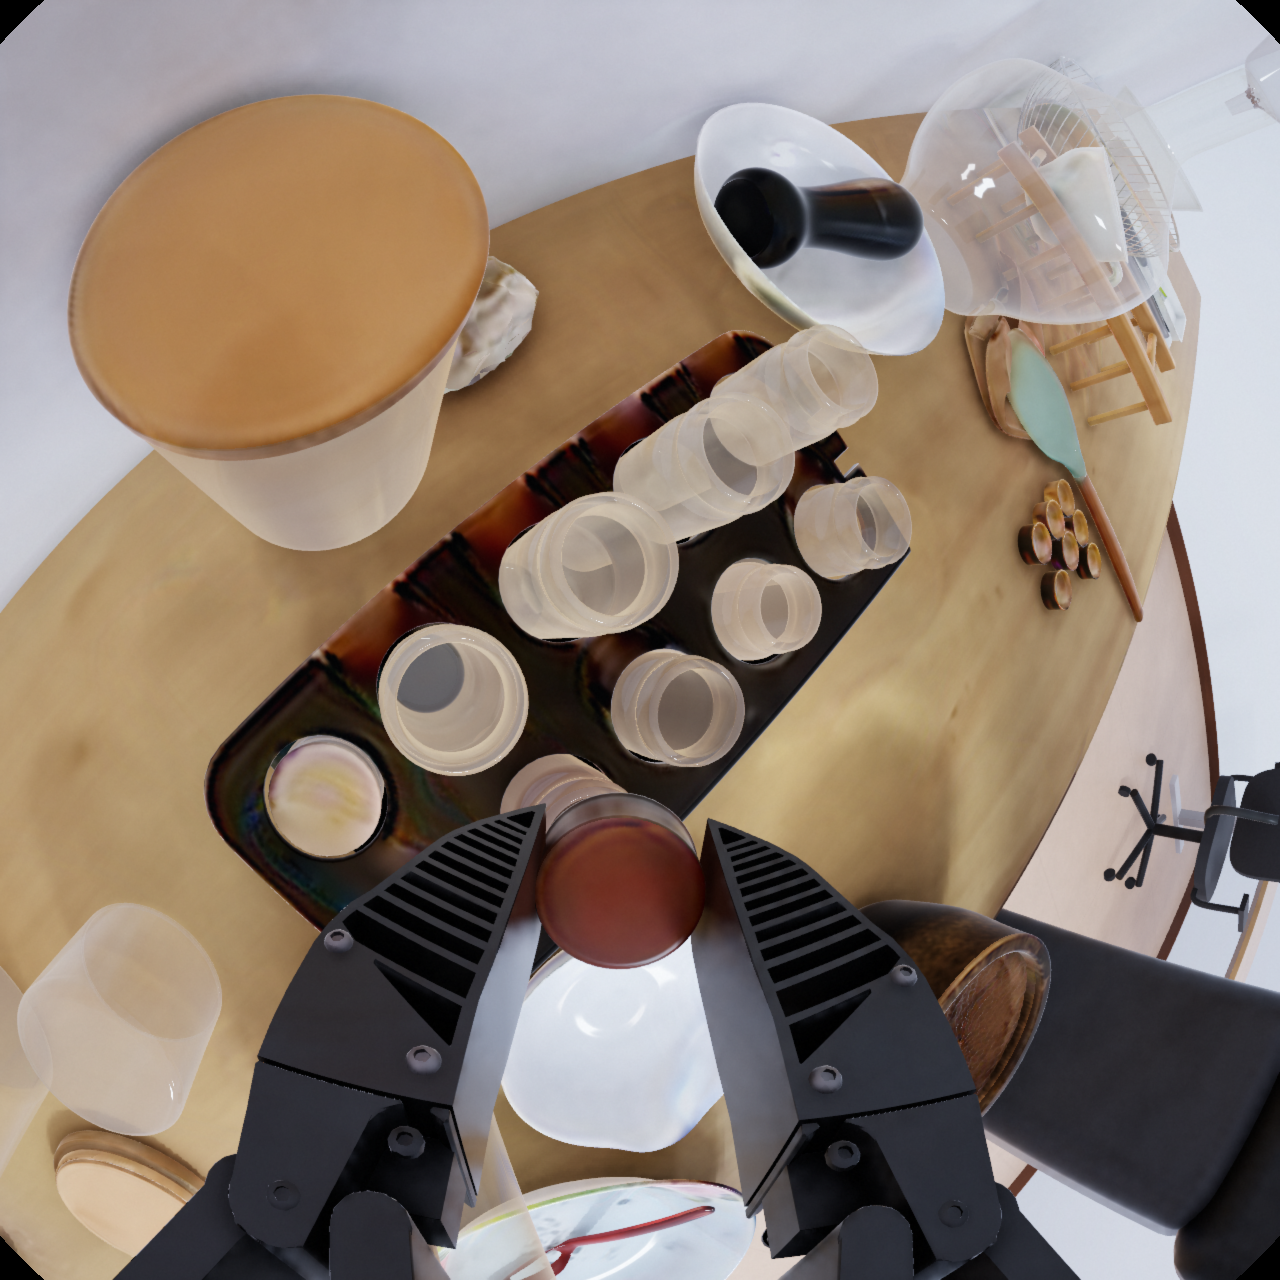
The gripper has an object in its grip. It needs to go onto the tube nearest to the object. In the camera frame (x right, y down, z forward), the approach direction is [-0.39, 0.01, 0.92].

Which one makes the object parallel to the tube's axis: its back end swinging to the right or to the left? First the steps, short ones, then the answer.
Leading end at [617, 867]
10 mm back along its center line: [619, 887]
If it were straight, that would be at [638, 886]
The difference has a component of 17.5 px to the left
At about 5.27 px/mm, that's 17.5 / 5.27 = 3.3 mm
Its back end leans asin(3.3 / 10) = 19° that way, so its leading end points to the right
=> right

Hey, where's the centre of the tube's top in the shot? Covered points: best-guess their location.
[595, 846]

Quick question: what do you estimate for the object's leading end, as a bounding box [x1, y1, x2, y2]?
[538, 791, 697, 937]

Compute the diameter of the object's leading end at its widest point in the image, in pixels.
159 px

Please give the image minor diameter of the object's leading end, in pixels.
145 px

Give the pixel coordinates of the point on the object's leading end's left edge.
[537, 867]

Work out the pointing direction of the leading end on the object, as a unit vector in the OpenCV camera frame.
[-0.07, 0.01, 1.00]

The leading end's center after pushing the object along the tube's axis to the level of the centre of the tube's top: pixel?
[596, 847]

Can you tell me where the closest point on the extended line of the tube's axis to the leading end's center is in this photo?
[616, 866]

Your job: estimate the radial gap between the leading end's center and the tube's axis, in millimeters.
0.5 mm
